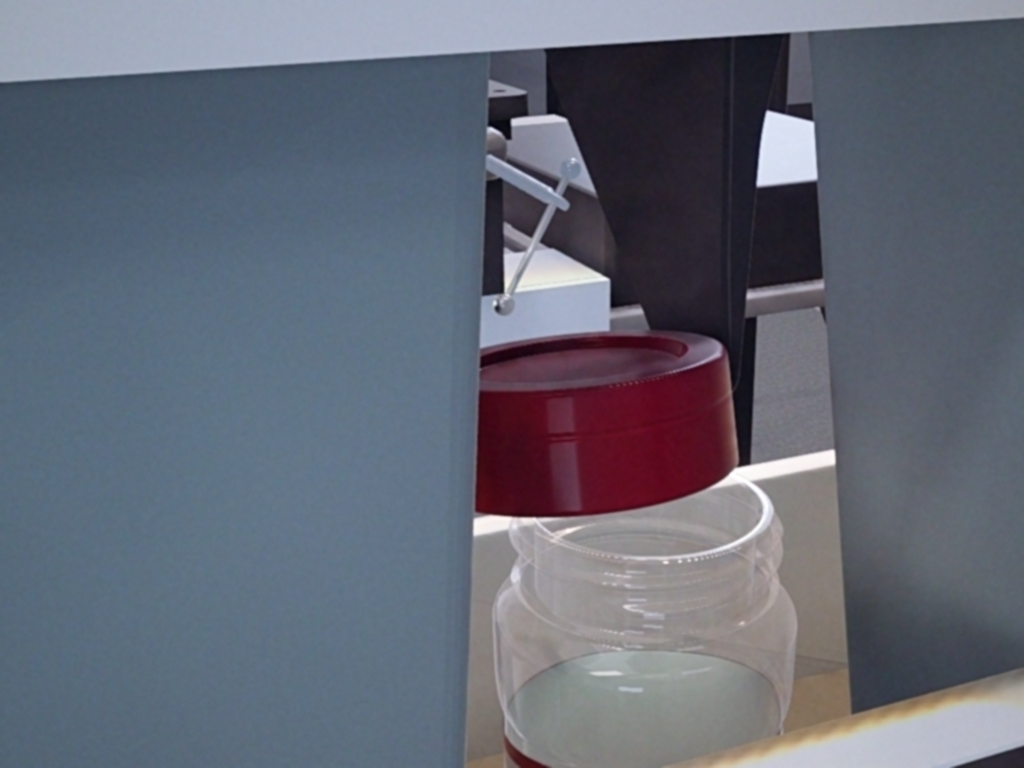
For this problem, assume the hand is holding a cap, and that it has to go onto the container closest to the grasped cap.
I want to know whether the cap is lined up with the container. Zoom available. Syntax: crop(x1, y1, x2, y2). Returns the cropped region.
crop(190, 130, 780, 720)
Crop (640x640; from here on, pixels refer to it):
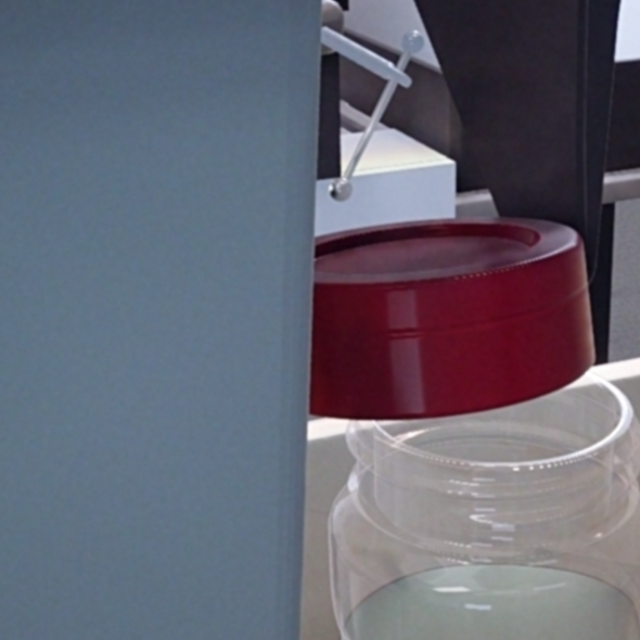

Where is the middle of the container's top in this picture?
(494, 405)

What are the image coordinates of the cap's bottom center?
(426, 370)

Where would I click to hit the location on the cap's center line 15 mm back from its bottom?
(416, 260)

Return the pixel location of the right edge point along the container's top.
(635, 407)

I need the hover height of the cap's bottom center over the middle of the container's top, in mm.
4.1 mm

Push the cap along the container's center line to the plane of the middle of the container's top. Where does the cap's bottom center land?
(426, 398)

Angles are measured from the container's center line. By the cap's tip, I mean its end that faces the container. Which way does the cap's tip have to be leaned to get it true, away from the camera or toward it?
Away

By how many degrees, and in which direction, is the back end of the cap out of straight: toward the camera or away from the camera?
8°, away from the camera

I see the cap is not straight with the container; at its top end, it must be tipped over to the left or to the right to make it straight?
It must be tipped to the right.

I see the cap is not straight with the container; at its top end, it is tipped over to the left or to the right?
It is tipped to the left.

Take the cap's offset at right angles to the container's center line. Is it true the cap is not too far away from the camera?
No

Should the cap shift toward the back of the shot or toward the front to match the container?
Toward the front
